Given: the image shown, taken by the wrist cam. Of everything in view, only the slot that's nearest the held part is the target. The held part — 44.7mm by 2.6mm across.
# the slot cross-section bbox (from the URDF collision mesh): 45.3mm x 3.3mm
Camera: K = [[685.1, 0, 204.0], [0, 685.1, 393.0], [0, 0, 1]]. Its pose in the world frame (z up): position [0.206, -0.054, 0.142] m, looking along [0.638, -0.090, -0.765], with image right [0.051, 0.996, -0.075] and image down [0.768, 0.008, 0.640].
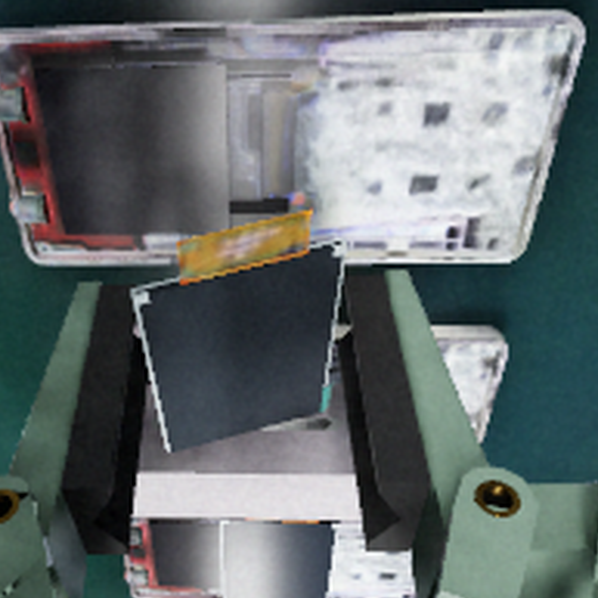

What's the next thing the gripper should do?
Swing the held part's tail end 9 deg to the near side, pivoting on its leading end. Twist it 18 deg clockwise, as seen from its tail end. Shift the held part 0.6 mm left and 2.5 mm to the far side. Then guide it straight in.

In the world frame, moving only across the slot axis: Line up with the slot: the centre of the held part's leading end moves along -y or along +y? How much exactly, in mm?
-y, 0.8 mm

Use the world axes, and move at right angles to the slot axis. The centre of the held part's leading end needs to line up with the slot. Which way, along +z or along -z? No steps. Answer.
-z

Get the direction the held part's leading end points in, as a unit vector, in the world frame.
[0.96, 0.00, -0.29]

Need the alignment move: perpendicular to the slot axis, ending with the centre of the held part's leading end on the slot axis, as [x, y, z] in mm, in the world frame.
[-1.0, -0.8, -2.2]

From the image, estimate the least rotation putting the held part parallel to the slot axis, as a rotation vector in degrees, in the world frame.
[0, 9, 0]

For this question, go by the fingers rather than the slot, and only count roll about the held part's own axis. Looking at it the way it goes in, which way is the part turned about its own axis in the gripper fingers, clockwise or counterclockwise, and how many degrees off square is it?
16° counterclockwise
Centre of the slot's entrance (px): (246, 423)
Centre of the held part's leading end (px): (248, 429)
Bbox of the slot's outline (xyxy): [162, 417, 331, 429]
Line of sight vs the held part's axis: 31 deg
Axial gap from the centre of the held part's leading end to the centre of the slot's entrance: 1.8 mm
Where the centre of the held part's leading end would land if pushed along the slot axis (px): (249, 432)
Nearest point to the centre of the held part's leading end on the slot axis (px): (246, 421)
